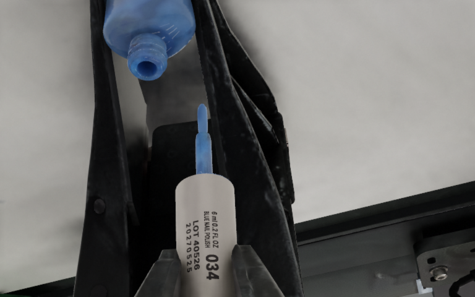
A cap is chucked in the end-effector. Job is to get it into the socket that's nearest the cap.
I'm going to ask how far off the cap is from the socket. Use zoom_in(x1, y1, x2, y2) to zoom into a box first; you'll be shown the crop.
zoom_in(90, 10, 280, 200)
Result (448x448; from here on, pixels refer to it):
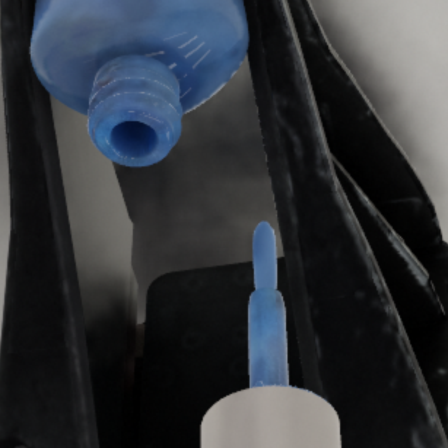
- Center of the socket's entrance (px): x=133, y=139
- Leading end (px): x=263, y=224
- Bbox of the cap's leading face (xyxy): [253, 217, 273, 231]
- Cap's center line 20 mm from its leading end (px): x=267, y=335
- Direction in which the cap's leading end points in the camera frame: [-0.07, -0.76, 0.64]
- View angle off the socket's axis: 43 degrees
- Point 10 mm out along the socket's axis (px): x=131, y=191
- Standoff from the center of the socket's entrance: 8.4 mm
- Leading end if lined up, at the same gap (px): x=131, y=182
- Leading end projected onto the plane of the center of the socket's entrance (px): x=261, y=181
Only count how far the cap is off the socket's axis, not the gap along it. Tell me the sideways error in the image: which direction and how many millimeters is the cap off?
Right, 17.7 mm
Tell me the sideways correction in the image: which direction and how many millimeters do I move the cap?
Left, 17.7 mm
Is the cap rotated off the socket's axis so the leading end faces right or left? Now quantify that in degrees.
1 degree right
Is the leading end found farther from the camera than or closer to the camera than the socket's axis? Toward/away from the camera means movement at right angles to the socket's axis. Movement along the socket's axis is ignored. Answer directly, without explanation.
Farther
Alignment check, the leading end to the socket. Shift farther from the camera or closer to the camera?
Closer
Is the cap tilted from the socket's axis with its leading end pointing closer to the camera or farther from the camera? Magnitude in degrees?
1 degree farther
